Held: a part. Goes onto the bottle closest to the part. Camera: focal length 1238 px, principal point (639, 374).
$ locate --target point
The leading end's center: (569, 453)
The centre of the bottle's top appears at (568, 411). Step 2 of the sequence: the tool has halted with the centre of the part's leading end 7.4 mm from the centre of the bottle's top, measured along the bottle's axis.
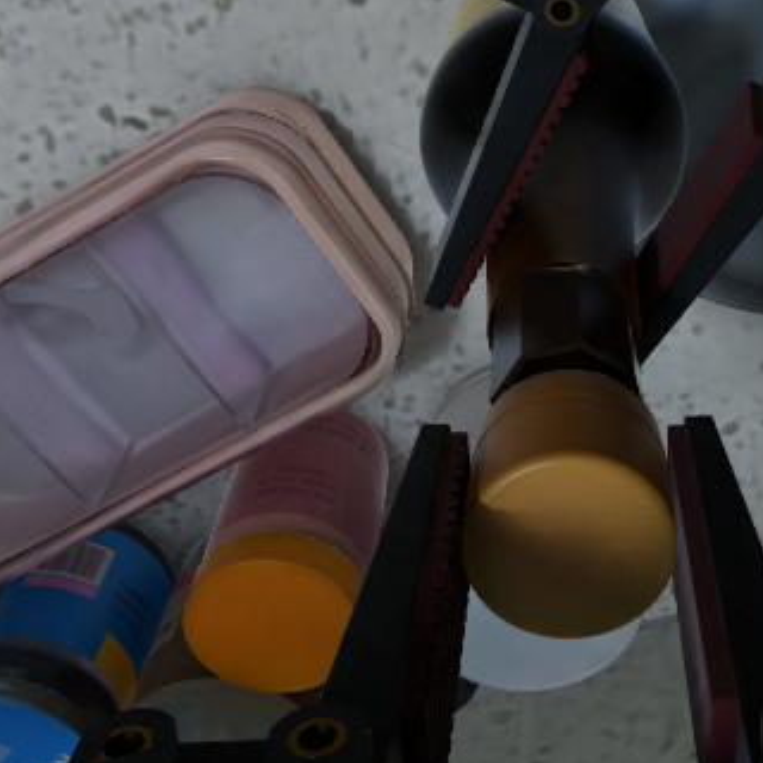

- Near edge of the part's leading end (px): (565, 367)
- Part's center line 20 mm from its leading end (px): (569, 511)
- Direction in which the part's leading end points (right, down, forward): [-0.05, -0.41, 0.91]
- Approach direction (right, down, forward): [-0.07, -0.51, 0.86]
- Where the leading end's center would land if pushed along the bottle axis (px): (568, 430)
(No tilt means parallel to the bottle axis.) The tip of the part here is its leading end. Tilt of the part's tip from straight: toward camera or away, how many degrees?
Away, 6°
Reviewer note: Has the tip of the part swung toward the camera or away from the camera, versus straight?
The tip has swung 6° away from the camera.
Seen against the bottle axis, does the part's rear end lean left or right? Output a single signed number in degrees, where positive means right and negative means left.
-1
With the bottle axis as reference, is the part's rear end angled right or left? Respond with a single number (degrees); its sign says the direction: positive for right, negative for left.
-1
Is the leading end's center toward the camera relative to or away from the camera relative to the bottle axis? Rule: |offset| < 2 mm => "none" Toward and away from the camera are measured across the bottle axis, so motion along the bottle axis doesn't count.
Away
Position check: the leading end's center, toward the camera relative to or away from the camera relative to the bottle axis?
Away
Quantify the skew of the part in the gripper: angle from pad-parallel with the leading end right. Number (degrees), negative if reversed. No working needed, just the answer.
0
